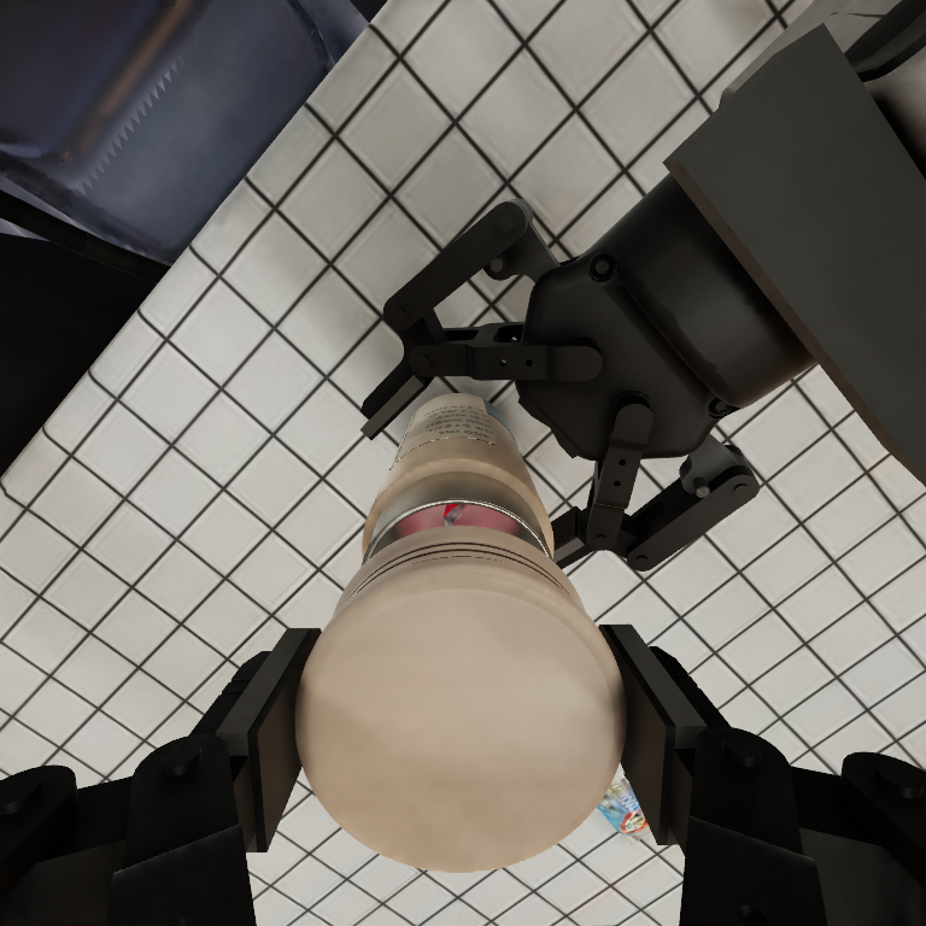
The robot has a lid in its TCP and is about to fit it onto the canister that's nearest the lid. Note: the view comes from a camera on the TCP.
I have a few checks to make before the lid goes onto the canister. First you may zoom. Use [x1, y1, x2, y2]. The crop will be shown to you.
[250, 400, 720, 870]
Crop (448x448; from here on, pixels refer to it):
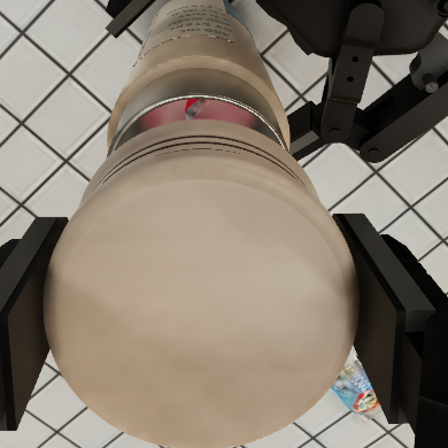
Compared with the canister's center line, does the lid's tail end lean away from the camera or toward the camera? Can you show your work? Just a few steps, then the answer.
Leading end at x=200, y=238
30 mm back along its center line: x=202, y=315
If it were straight, that would be at x=201, y=332
The difference has a component of 15.9 px toward the camera
At about 4.03 px/mm, that's 15.9 / 4.03 = 3.9 mm
Its tail end leans asin(3.9 / 30) = 7° that way, so its leading end points away from the camera
So: Toward
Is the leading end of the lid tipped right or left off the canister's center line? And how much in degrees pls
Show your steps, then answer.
Leading end at x=200, y=238
30 mm back along its center line: x=202, y=315
If it were straight, that would be at x=201, y=332
The difference has a component of 1.0 px right
At about 4.98 px/mm, that's 1.0 / 4.98 = 0.2 mm
Its tail end leans asin(0.2 / 30) = 0° that way
So: 0 degrees
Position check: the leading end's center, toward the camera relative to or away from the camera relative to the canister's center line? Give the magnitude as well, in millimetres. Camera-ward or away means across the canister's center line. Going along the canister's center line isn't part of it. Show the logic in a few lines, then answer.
Leading end at x=200, y=238, canister at x=198, y=182
Gap along the axis ≈ 21.2 mm
Pushed straight on, it lands at x=200, y=194
Its miss has a component of 12.4 px away from the camera
Scale that way ≈ 2.95 px/mm
Offset = 12.4 / 2.95 = 4.2 mm
So: 4.2 mm away
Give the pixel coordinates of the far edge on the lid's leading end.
x=201, y=350
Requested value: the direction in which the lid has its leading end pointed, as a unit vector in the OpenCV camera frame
[-0.02, -0.15, 0.99]
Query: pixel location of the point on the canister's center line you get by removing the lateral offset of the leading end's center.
x=198, y=224
